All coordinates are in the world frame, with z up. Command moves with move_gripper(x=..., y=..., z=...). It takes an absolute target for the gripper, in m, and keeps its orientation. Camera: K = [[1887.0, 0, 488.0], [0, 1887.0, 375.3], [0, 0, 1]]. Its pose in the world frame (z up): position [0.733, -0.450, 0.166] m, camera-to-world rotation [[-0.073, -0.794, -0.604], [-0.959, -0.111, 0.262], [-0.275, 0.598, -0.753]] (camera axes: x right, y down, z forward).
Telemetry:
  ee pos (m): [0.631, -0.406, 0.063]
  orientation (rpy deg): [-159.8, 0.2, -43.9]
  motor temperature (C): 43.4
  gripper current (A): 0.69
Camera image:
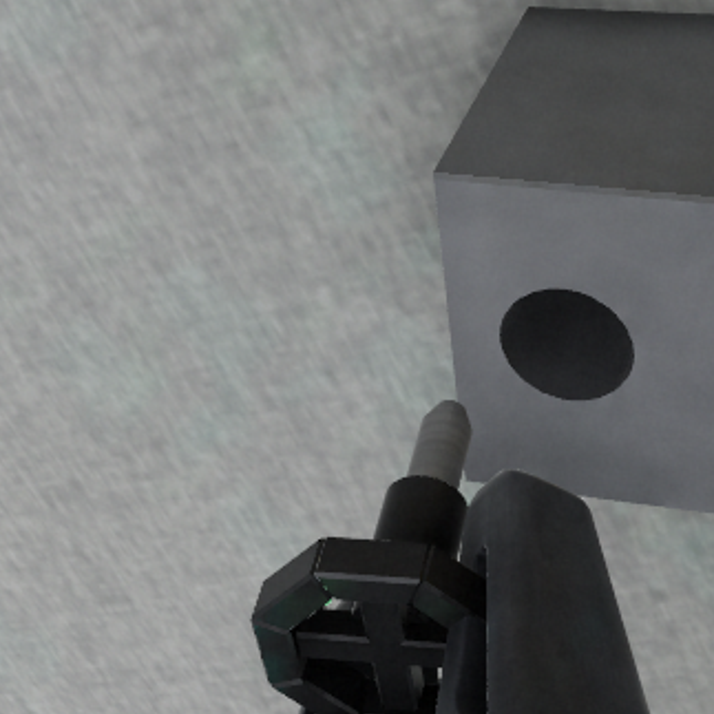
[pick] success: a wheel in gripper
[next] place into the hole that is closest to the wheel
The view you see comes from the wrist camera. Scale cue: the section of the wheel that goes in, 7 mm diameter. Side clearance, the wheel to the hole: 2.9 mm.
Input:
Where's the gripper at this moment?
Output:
[0.631, -0.406, 0.063]
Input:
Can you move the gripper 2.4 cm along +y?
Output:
move_gripper(x=0.631, y=-0.382, z=0.063)
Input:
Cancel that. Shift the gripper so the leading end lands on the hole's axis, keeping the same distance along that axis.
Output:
move_gripper(x=0.627, y=-0.412, z=0.063)
